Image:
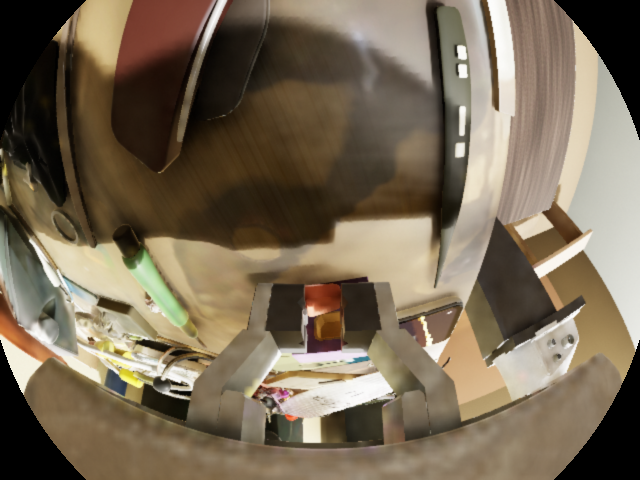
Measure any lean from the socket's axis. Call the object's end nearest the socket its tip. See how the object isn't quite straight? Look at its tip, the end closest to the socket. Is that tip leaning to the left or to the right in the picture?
Left

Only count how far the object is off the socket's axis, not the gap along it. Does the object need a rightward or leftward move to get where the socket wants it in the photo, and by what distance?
Rightward, 3.0 mm

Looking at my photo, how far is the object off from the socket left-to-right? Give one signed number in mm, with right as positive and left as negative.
-3.0 mm

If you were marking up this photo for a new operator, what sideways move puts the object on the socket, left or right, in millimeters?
Right, 3.0 mm

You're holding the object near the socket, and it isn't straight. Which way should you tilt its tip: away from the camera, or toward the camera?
toward

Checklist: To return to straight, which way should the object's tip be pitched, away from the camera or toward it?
The tip should be pitched 5° toward the camera.

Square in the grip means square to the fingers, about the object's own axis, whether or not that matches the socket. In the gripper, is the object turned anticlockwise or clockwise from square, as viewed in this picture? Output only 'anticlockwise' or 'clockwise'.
anticlockwise

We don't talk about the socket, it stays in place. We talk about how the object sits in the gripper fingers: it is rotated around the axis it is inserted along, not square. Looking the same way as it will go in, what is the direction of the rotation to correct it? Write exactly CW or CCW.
CW

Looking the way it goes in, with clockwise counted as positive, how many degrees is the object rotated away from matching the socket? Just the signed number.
-13

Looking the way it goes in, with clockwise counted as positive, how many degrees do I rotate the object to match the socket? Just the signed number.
+13
